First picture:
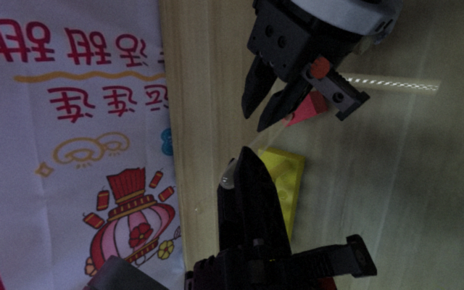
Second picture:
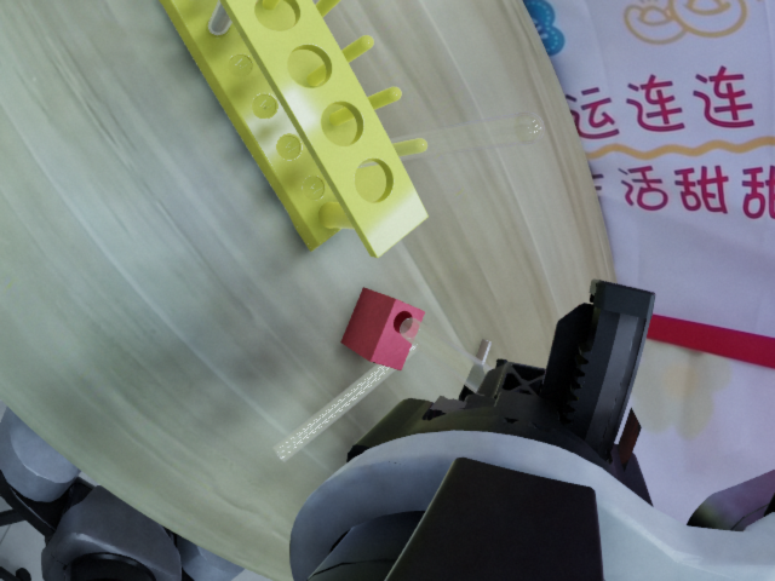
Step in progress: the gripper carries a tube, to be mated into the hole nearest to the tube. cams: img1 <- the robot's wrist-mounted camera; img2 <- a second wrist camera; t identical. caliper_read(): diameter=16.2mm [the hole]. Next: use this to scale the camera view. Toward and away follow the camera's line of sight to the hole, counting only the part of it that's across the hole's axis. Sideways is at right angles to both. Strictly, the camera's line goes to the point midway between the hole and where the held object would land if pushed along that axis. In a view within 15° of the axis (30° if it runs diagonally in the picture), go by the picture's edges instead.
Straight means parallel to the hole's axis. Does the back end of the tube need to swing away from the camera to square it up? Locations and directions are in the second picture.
Yes
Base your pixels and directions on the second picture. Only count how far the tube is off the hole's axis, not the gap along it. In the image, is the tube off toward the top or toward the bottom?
Bottom
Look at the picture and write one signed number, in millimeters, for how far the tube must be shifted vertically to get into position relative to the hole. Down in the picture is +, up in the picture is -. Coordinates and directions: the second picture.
-2 mm
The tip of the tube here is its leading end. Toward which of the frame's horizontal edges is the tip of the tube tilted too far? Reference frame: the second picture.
Toward the top edge
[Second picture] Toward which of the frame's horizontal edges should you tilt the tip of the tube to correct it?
Toward the bottom edge
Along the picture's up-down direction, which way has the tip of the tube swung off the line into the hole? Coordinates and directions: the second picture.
Upward
